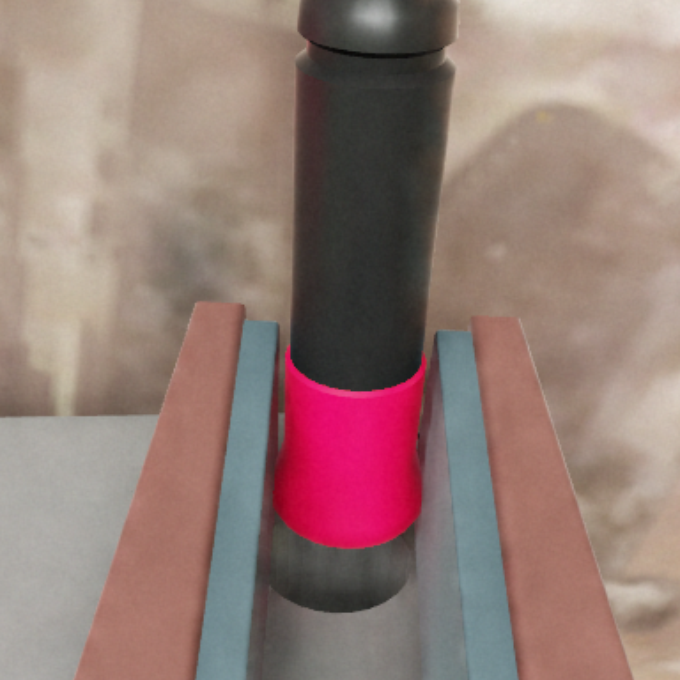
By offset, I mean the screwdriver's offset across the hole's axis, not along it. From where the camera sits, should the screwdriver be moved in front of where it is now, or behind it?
behind
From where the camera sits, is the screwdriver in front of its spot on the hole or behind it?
in front
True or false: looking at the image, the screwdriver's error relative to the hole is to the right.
True
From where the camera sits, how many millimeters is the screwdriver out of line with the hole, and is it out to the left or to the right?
0.7 mm, to the right
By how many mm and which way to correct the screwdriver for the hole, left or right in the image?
0.7 mm left
